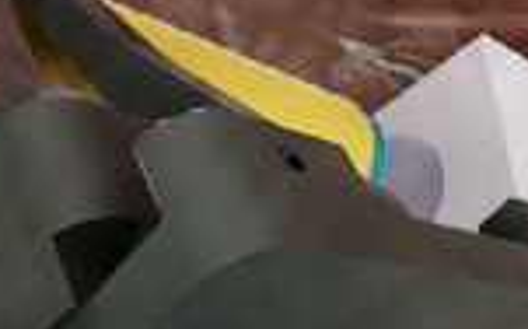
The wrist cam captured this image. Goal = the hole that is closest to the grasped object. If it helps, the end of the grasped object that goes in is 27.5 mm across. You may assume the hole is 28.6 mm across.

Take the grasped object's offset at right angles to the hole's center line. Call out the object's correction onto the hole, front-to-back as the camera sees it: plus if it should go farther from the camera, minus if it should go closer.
-3.7 mm
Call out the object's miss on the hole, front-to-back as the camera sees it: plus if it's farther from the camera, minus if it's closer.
+3.7 mm
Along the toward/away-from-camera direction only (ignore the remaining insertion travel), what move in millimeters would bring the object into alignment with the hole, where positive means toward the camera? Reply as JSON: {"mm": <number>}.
{"mm": 3.7}
